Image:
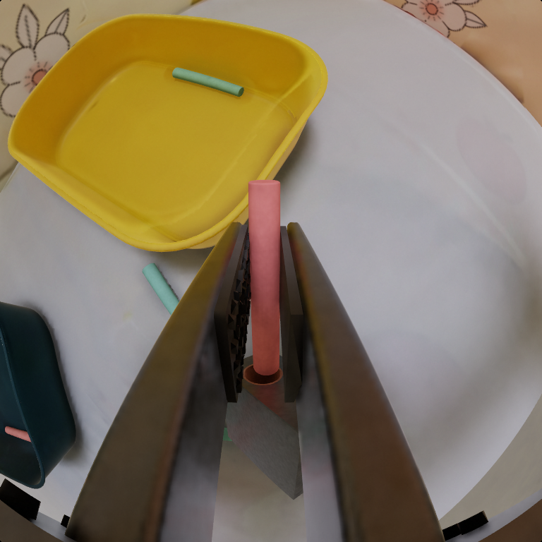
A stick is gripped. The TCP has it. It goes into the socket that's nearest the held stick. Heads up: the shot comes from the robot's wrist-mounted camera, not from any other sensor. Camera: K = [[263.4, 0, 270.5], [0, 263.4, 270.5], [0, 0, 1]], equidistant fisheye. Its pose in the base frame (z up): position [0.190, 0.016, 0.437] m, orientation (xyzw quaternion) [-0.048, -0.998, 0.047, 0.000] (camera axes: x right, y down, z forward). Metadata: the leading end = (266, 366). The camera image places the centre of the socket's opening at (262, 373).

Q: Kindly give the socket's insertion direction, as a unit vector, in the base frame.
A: [0.10, 0.95, -0.31]

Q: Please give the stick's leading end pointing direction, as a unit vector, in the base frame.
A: [0.09, 0.85, -0.52]

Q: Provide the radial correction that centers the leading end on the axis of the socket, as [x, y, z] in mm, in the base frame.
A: [1.5, 0.1, 0.8]

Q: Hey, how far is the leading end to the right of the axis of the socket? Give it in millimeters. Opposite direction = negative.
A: 2

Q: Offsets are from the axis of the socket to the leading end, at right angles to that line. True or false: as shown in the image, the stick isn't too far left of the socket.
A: True

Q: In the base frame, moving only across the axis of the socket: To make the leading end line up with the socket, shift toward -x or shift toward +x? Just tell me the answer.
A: +x

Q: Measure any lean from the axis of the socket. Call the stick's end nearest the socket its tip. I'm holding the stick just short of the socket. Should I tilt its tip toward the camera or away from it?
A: Toward the camera.

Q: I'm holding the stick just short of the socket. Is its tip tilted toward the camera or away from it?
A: Away from the camera.

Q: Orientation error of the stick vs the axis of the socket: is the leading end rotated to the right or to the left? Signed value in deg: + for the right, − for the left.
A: 0

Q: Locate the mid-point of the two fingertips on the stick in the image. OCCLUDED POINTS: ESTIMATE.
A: (264, 258)

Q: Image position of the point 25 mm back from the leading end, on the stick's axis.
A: (265, 319)

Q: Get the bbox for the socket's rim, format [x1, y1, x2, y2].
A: [244, 363, 280, 383]

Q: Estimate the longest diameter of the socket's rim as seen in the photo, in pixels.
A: 36 px

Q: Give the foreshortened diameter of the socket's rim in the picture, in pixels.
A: 20 px

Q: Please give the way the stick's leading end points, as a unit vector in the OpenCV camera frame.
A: [0.00, 0.90, 0.44]

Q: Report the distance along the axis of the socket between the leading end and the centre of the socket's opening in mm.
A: 3 mm

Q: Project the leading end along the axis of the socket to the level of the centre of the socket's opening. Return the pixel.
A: (266, 372)

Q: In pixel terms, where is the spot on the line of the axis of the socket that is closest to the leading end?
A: (262, 367)
